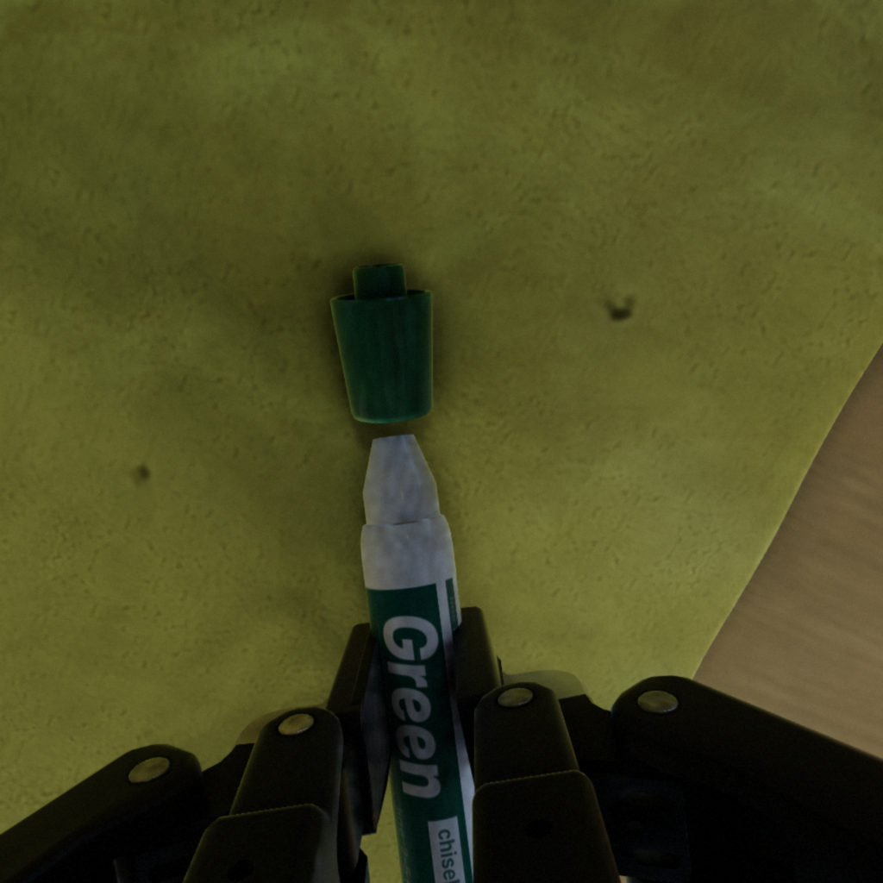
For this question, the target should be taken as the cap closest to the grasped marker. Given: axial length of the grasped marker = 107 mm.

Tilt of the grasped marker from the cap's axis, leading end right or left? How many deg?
Left, 1°

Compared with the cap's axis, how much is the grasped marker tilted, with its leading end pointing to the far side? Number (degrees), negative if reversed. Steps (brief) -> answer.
Leading end at (393, 436)
50 mm back along its center line: (424, 693)
If it were straight, that would be at (414, 653)
The difference has a component of 52.1 px to the near side
At about 3.11 px/mm, that's 52.1 / 3.11 = 16.8 mm
Its rear end leans asin(16.8 / 50) = 20° that way, so its leading end points to the far side
=> 20

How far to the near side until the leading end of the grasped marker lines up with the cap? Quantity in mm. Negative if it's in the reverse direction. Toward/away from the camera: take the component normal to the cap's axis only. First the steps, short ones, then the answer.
Leading end at (393, 436), cap at (392, 411)
Gap along the axis ≈ 4.2 mm
Pushed straight in, it lands at (391, 416)
Its miss has a component of 4.0 px to the near side
Scale that way ≈ 1.34 px/mm
Offset = 4.0 / 1.34 = 3.0 mm
=> -3.0
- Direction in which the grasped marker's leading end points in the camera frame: [-0.12, -0.99, 0.03]
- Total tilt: 20°
